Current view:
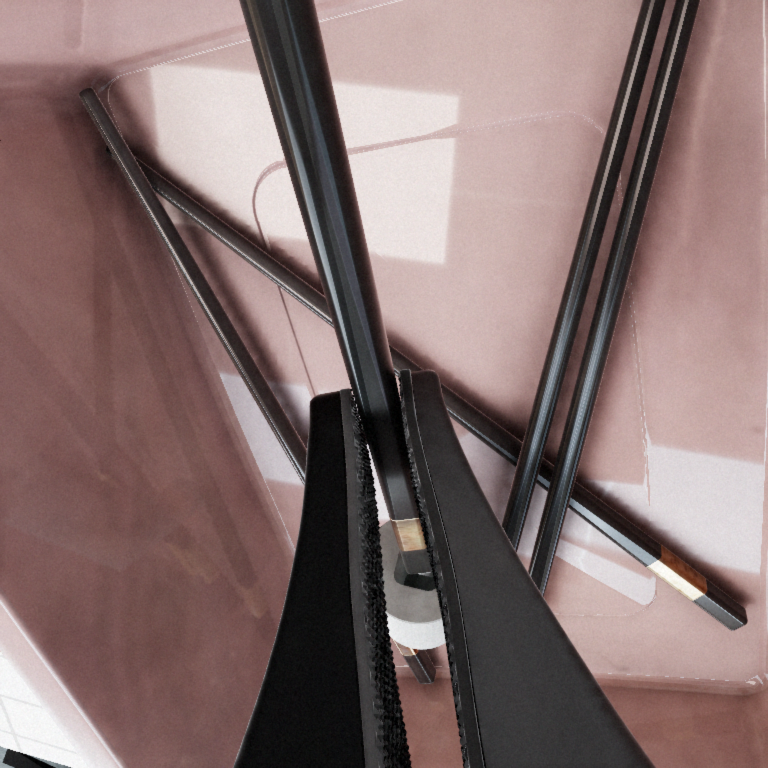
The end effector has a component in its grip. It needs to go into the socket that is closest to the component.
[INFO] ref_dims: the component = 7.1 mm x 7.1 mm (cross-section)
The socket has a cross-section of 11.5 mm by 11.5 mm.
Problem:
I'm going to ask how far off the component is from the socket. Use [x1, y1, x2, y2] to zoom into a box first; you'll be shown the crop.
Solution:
[370, 510, 470, 610]
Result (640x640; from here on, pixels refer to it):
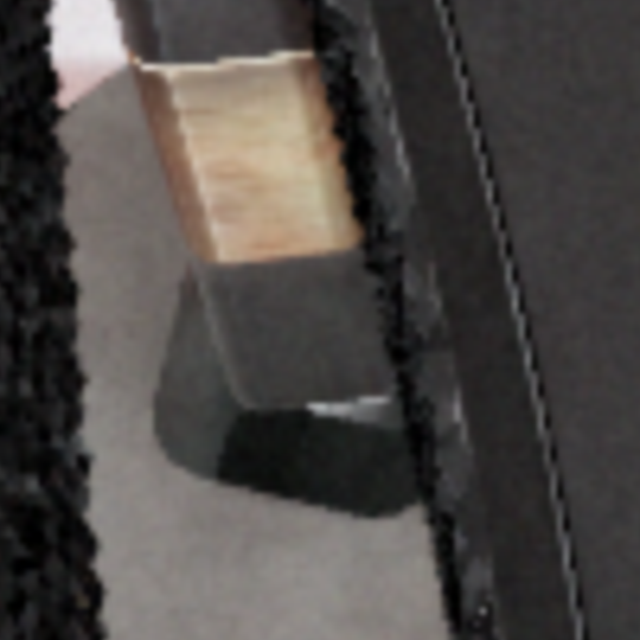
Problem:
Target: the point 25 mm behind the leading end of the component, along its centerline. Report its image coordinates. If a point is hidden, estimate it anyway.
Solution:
(254, 96)
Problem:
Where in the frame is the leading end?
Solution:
(312, 323)
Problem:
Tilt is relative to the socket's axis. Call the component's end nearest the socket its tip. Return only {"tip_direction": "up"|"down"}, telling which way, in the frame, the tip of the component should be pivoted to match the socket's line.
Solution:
{"tip_direction": "up"}
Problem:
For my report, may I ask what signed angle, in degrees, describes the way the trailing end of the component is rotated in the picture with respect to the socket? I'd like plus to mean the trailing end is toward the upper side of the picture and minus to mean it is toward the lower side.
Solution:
+4°
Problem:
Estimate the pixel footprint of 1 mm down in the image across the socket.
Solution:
25.1
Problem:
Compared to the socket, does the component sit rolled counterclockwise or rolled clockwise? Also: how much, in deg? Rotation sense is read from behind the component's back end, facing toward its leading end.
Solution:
counterclockwise, 19 deg
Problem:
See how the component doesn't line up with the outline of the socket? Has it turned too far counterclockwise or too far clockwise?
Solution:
counterclockwise
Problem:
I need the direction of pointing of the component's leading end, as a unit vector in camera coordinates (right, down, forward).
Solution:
[0.12, 0.52, 0.85]
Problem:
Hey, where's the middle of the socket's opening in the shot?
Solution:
(312, 355)
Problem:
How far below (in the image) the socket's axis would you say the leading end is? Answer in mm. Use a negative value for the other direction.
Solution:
-0.5
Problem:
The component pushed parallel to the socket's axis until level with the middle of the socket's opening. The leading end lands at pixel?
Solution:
(314, 343)
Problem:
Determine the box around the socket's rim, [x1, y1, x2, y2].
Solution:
[138, 185, 483, 532]
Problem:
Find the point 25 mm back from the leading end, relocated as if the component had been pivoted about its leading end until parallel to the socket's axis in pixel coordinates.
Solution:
(299, 147)
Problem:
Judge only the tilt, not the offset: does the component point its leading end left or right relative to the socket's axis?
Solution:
right
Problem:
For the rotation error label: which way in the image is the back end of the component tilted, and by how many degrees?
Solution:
Left, 3°
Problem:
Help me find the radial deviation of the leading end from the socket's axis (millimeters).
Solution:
0.5 mm
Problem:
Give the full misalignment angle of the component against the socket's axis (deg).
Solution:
6 deg
